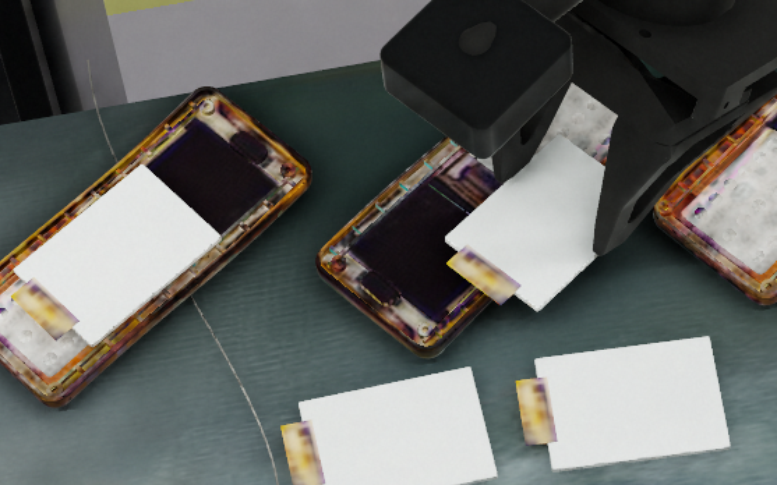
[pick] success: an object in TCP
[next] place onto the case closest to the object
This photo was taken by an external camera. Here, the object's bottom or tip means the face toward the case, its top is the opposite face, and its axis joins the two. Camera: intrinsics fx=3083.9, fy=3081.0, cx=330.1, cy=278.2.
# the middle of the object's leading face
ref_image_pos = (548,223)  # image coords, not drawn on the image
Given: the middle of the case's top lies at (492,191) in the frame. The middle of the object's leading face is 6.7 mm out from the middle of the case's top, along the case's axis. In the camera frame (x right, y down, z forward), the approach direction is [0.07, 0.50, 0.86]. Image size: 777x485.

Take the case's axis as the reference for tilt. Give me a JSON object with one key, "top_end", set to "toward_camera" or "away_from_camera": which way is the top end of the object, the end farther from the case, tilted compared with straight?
{"top_end": "away_from_camera"}
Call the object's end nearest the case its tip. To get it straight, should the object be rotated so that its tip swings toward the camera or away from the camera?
Away from the camera
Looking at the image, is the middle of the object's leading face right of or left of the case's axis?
right
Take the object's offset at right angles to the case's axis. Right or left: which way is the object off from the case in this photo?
It's off to the right.
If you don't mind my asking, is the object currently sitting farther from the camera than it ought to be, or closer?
closer
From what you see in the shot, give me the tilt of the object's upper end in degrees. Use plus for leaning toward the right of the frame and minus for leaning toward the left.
4°
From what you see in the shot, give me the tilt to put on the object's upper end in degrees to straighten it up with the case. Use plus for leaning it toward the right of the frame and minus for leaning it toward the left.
-4°
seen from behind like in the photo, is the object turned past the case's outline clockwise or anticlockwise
anticlockwise
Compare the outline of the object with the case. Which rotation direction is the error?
Counterclockwise
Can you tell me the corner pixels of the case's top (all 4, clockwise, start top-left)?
(304,259), (556,32), (678,124), (425,359)
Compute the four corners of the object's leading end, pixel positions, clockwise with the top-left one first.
(443,241), (558,137), (652,205), (537,312)
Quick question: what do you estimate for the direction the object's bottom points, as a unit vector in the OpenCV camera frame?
[0.01, 0.55, 0.84]
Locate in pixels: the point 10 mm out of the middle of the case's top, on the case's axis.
(491,175)
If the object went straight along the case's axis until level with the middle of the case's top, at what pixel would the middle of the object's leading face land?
(548,233)
